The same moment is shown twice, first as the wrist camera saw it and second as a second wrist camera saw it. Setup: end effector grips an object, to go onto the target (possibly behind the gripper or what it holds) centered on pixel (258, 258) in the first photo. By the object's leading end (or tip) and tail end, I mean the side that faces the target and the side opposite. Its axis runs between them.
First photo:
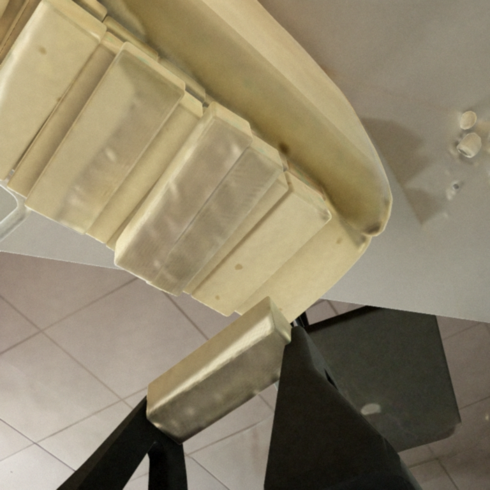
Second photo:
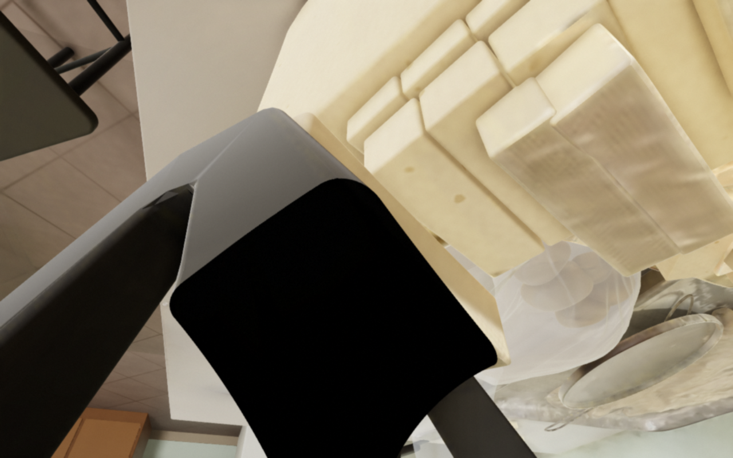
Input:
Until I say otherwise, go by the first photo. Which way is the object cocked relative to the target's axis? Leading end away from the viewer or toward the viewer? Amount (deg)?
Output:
toward, 1 degree
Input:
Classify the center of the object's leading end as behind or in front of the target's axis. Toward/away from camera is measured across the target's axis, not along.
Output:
behind
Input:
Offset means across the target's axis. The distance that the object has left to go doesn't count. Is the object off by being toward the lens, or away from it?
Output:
Away from the lens, 20 mm.
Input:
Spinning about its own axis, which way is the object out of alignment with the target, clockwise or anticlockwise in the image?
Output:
It's out clockwise.
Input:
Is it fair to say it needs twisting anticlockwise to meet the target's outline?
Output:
Yes
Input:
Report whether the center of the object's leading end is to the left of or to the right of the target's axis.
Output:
left
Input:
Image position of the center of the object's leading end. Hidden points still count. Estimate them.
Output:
x=220, y=358
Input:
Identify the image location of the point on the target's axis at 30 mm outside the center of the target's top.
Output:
x=271, y=327
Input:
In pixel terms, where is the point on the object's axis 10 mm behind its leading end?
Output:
x=221, y=385
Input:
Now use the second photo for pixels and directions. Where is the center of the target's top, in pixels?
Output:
x=464, y=219
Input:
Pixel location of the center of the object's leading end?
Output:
x=373, y=241
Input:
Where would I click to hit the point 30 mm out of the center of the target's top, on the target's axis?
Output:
x=496, y=348
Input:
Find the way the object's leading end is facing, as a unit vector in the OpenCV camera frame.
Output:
[0.02, -0.72, 0.69]
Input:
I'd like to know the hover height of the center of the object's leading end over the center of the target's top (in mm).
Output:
19 mm
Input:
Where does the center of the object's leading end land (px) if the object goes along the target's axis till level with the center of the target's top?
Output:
x=372, y=166
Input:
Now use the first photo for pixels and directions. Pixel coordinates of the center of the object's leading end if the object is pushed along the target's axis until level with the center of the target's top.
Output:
x=217, y=315
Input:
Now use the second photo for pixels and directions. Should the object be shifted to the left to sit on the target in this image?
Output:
No
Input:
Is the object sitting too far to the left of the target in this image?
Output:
Yes
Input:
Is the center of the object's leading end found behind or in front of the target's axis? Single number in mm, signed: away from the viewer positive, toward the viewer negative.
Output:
-19
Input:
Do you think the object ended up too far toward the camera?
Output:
Yes
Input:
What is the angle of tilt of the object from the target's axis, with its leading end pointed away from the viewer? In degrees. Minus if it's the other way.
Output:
1
